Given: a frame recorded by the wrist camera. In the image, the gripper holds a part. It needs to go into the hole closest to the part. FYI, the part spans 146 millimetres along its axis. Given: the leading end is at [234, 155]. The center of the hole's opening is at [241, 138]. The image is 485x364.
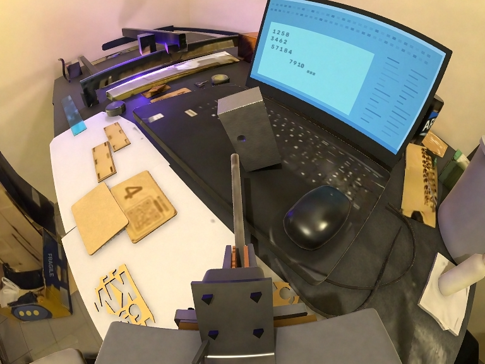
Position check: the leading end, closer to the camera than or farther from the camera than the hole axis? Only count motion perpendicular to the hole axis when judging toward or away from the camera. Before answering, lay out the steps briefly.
Leading end at [234, 155], hole at [241, 138]
Gap along the axis ≈ 31.0 mm
Pushed straight in, it lands at [233, 137]
Its miss has a component of 1.8 px closer to the camera
Scale that way ≈ 0.68 px/mm
Offset = 1.8 / 0.68 = 2.6 mm
So: Closer
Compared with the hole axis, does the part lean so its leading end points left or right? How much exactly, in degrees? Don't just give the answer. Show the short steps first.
Leading end at [234, 155]
50 mm back along its center line: [237, 198]
If it were straight, that would be at [237, 194]
The difference has a component of 0.5 px left
At about 1.12 px/mm, that's 0.5 / 1.12 = 0.4 mm
Its tail end leans asin(0.4 / 50) = 0° that way
So: 0°
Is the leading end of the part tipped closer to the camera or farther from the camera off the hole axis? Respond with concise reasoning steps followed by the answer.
Leading end at [234, 155]
50 mm back along its center line: [237, 198]
If it were straight, that would be at [237, 194]
The difference has a component of 3.7 px farther from the camera
At about 0.66 px/mm, that's 3.7 / 0.66 = 5.6 mm
Its tail end leans asin(5.6 / 50) = 6° that way, so its leading end points closer to the camera
So: Closer
